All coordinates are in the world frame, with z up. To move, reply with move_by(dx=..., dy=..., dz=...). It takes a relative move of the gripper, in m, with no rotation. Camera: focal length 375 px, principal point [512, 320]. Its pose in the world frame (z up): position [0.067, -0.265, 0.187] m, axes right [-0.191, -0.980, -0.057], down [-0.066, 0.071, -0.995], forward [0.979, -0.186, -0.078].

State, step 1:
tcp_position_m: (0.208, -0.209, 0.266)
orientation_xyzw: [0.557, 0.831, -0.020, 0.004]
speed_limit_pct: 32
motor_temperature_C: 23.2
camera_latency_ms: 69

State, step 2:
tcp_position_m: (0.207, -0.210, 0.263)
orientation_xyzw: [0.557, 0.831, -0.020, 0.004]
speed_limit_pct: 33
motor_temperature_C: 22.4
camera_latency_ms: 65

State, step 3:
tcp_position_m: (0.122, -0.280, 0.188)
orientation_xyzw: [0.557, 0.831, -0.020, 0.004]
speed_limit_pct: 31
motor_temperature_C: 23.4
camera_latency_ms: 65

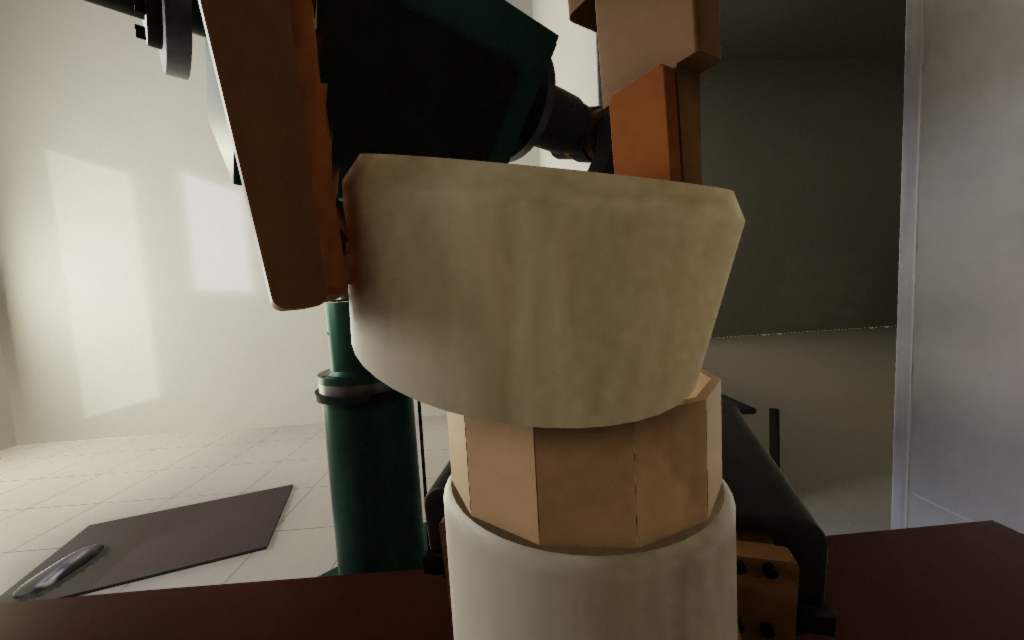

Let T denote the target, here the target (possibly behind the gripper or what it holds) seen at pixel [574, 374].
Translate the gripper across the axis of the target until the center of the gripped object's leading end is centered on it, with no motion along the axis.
move_by(dx=0.007, dy=-0.011, dz=0.000)
